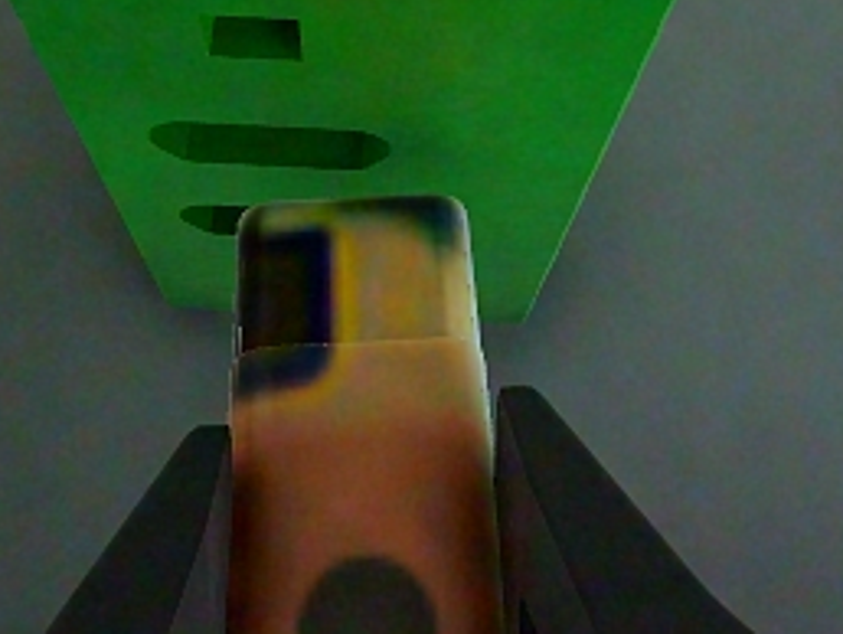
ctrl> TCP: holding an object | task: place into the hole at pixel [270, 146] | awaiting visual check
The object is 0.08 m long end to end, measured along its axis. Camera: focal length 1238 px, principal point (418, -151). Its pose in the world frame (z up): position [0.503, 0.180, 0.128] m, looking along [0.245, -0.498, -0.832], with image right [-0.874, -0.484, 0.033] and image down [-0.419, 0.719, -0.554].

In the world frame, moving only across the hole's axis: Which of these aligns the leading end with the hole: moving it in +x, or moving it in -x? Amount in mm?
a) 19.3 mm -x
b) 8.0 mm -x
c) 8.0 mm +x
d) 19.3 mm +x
c
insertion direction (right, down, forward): [0.04, -0.83, 0.55]
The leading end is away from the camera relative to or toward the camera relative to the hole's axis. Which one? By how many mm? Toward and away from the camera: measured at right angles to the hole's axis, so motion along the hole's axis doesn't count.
toward, 2.4 mm
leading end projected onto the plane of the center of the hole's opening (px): (357, 144)
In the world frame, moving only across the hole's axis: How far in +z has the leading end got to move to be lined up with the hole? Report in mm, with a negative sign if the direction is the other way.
-1.8
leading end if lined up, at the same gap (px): (263, 217)
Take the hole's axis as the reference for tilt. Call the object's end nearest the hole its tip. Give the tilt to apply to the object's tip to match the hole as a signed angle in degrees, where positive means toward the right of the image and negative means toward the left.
+5°
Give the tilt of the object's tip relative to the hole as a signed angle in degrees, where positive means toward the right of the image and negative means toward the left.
-5°
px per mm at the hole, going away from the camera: 3.4
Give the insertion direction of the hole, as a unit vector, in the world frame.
[0.45, -0.89, 0.00]
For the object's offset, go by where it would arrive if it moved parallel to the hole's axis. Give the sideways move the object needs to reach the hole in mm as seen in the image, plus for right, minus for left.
-8.8 mm
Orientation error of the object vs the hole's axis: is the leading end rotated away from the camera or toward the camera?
away
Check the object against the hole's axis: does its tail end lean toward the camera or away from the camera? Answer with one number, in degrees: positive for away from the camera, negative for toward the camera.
-11
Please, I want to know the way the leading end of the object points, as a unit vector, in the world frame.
[0.53, -0.83, -0.18]
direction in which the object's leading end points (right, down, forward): [-0.07, -0.72, 0.69]
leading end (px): (352, 215)
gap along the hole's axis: 7.2 mm
